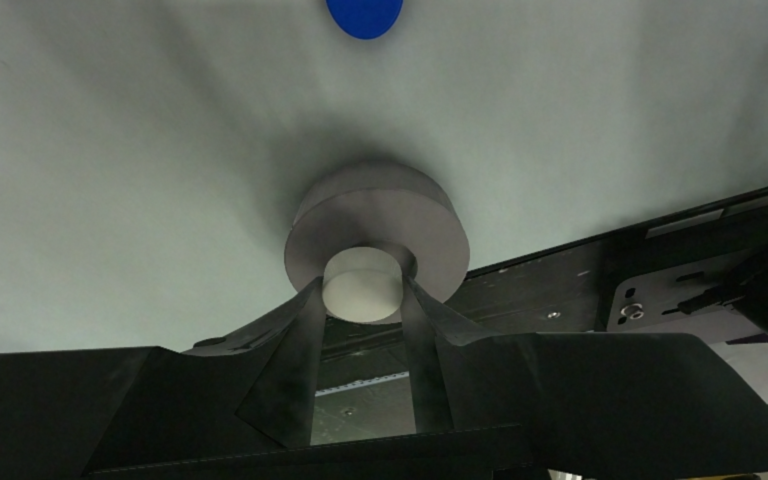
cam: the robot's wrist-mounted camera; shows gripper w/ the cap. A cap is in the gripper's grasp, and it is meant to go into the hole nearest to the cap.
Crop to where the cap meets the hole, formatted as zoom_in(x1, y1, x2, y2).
zoom_in(270, 180, 460, 370)
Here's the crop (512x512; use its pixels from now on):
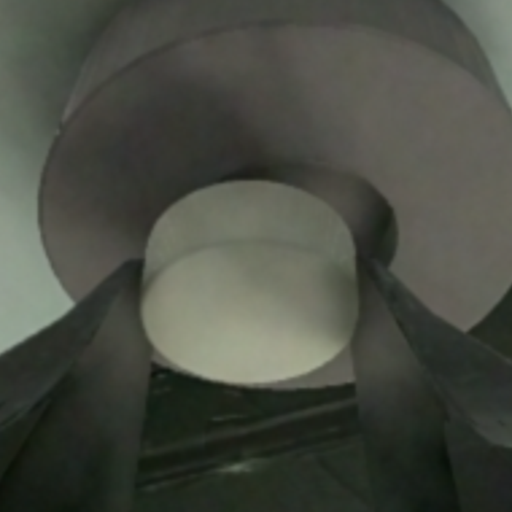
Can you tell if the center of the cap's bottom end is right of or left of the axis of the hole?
Left
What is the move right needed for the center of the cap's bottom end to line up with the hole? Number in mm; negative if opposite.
8.4
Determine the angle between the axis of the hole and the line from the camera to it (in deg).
44 degrees
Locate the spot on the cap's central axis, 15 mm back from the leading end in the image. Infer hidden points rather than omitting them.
[250, 316]
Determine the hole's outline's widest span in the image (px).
215 px
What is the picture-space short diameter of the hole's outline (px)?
155 px
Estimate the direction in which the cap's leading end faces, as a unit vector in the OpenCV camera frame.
[-0.04, -0.61, 0.79]
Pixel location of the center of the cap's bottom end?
[251, 259]
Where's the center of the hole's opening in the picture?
[291, 243]
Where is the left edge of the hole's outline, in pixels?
[183, 243]
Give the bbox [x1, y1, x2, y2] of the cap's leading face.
[147, 179, 354, 326]
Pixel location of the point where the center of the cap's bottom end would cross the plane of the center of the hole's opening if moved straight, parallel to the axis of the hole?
[252, 235]
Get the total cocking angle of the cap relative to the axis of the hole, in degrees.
0 degrees
